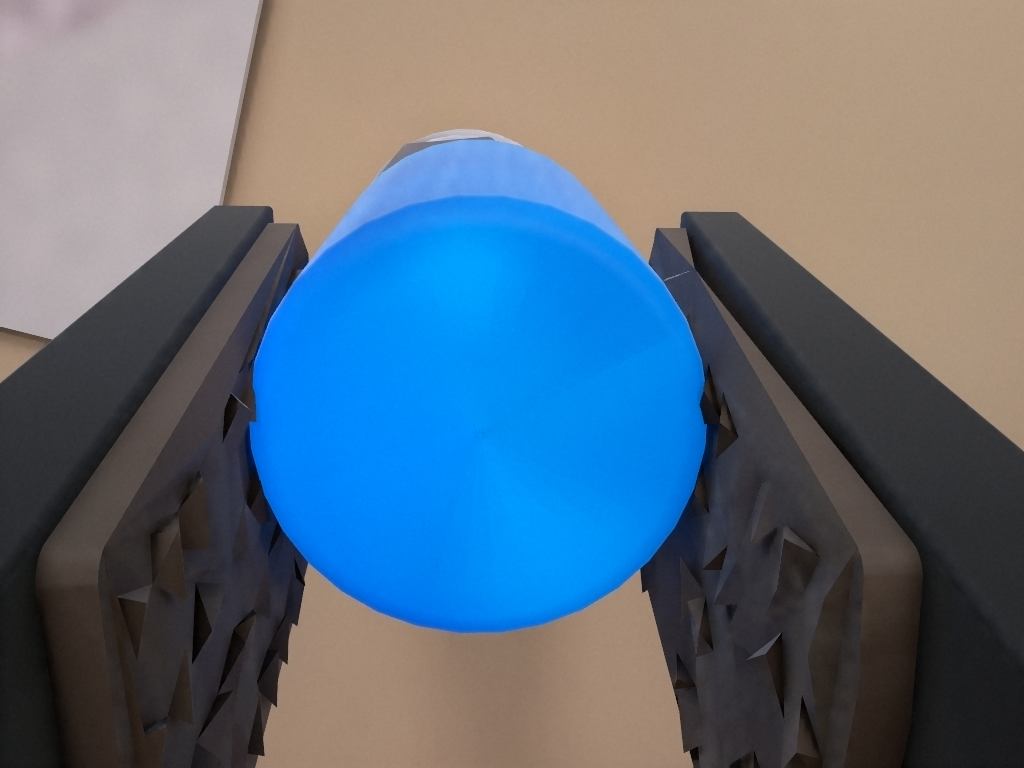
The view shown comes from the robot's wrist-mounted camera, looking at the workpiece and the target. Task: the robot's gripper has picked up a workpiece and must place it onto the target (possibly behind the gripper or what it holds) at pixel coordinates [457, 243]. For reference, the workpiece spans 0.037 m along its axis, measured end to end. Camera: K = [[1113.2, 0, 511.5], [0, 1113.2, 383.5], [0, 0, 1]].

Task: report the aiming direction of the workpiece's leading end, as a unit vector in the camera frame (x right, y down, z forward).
[-0.03, -0.29, 0.96]
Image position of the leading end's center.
(477, 286)
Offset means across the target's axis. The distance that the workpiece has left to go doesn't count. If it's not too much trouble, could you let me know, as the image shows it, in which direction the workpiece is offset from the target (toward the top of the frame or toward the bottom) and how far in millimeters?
Toward the bottom of the frame, 3.4 mm
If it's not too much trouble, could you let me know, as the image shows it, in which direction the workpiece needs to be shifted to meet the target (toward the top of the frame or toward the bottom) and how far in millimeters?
Toward the top of the frame, 3.4 mm
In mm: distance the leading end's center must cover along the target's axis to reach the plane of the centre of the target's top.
Unclear when looking along the axis: roughly 0 to 8 mm. A side view would help.
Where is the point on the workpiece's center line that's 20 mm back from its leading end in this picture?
(478, 348)
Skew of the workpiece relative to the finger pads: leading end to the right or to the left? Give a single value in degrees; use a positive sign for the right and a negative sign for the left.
0.1
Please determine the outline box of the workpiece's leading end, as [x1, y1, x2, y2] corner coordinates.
[332, 139, 620, 422]
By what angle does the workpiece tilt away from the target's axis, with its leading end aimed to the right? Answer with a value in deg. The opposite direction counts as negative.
-0.7
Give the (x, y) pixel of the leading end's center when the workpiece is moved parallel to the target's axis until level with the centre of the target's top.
(477, 283)
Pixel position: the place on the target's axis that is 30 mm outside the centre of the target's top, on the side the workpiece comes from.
(443, 251)
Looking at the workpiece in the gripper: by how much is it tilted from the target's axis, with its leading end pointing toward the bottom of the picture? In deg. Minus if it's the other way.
-8.7
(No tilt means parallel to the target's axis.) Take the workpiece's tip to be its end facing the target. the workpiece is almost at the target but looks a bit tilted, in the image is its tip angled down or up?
its tip is angled up.
